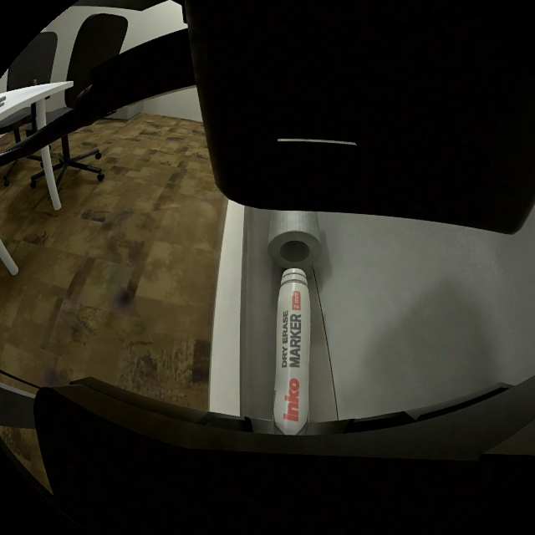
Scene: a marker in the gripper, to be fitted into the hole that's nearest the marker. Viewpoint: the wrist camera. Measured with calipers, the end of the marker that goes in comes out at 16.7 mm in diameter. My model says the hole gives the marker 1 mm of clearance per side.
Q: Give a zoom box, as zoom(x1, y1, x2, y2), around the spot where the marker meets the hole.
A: zoom(230, 170, 420, 360)
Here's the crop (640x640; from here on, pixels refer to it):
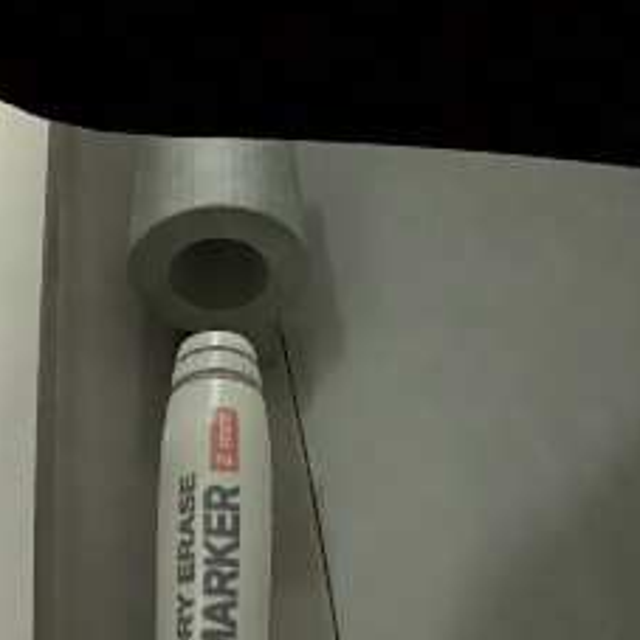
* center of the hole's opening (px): (218, 275)
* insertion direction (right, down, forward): [0.08, -0.75, 0.66]
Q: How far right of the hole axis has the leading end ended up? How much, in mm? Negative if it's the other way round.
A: 0
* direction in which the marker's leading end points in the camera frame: [0.07, -0.77, 0.63]
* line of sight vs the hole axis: 45°
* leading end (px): (216, 354)
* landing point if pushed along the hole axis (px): (216, 273)
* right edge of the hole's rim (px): (269, 275)
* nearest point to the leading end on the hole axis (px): (219, 356)
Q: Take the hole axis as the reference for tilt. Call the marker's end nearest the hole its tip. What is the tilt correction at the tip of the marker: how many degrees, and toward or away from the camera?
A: 2° away from the camera
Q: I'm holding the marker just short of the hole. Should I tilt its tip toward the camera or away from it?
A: Away from the camera.
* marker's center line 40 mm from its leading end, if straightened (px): (214, 576)
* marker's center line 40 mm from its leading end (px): (213, 580)
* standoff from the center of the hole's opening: 19 mm
